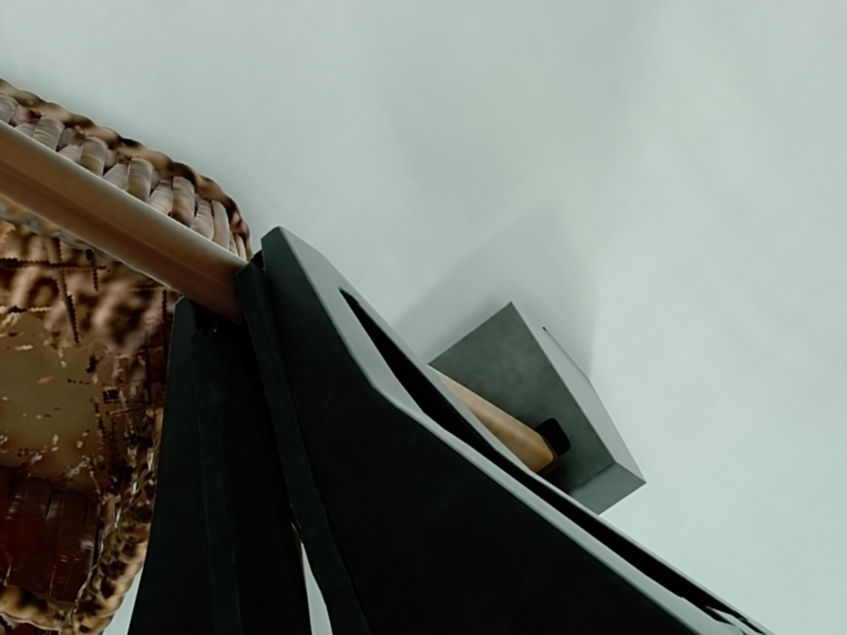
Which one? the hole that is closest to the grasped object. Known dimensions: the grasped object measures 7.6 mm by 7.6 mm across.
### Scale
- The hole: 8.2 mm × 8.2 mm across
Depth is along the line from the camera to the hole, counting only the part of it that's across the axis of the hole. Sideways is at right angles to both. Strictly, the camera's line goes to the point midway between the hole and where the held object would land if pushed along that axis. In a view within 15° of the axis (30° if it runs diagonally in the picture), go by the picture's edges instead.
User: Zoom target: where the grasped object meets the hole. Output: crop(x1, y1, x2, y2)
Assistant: crop(440, 400, 600, 560)
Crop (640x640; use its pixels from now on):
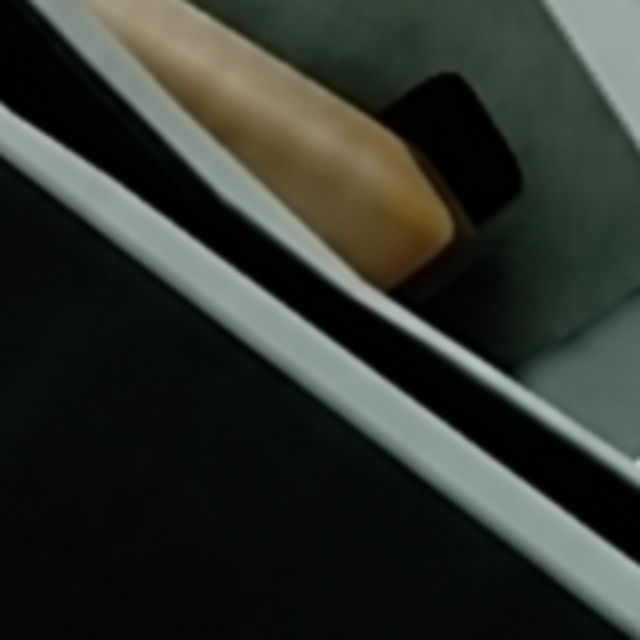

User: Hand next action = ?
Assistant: Turn the grasped object 2° clockwise, as seen from its rear end. Shift the grasped object 4.1 mm toward the top of the picture and 2.1 mm further from the camera. Then push it straight in.
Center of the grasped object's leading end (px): (399, 239)
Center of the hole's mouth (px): (430, 166)
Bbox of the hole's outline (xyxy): [330, 60, 532, 273]
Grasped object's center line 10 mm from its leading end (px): (333, 202)
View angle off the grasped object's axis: 22°
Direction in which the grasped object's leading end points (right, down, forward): [0.43, 0.31, 0.85]
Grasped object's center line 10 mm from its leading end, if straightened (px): (330, 199)
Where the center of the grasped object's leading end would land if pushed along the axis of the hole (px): (422, 251)
